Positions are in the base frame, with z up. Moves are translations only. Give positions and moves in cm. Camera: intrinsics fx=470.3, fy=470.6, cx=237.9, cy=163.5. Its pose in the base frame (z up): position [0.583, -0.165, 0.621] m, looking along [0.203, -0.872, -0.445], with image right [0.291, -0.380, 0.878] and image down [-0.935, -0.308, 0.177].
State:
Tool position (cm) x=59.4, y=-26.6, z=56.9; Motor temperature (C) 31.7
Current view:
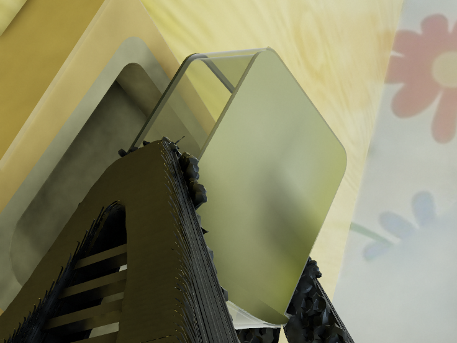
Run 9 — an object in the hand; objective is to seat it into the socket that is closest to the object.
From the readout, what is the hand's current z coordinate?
56.9 cm
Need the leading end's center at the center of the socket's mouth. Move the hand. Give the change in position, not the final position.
x=-0.7, y=0.4, z=-1.8
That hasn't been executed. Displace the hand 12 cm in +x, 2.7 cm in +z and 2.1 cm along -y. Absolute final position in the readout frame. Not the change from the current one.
x=71.4, y=-28.7, z=59.6
